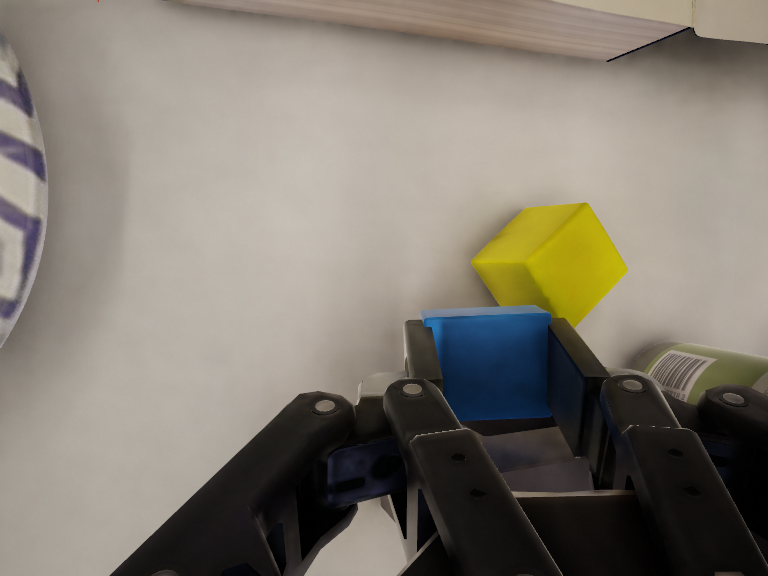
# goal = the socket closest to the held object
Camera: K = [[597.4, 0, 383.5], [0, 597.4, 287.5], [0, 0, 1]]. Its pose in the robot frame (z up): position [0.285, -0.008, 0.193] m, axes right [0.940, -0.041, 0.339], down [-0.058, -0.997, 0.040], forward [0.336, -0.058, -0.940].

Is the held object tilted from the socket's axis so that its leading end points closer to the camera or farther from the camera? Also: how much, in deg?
Farther, 4°

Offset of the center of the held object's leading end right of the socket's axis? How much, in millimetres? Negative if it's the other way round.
-11.1

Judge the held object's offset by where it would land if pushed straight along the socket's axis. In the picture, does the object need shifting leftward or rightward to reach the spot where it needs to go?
It needs shifting rightward.

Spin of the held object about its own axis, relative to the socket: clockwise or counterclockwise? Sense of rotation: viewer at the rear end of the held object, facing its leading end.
Clockwise

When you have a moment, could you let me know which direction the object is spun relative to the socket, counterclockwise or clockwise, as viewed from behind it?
Clockwise

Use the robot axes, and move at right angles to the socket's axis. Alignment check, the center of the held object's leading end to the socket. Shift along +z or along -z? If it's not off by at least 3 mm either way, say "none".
-z

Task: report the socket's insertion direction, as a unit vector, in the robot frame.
[-0.02, -1.00, 0.00]

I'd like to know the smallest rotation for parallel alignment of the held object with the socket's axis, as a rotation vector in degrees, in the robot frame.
[-3, 0, -2]

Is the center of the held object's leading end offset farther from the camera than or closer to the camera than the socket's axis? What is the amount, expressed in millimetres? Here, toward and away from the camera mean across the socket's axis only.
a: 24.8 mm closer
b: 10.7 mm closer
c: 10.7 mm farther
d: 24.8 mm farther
a

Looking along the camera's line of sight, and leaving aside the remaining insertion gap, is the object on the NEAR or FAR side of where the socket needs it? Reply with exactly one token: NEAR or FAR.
NEAR

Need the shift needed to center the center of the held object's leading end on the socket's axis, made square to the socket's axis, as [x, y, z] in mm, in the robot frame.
[22.2, -0.3, -15.5]
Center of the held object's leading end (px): (484, 411)
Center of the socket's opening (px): (521, 421)
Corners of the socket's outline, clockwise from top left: (455, 420), (553, 407), (589, 421), (484, 436)
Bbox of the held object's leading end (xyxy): [422, 400, 553, 423]
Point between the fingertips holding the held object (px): (482, 347)
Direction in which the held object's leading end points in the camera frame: [0.04, 0.99, 0.12]
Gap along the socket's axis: 9.4 mm
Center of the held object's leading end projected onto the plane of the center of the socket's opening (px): (485, 443)
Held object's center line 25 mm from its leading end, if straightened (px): (483, 325)
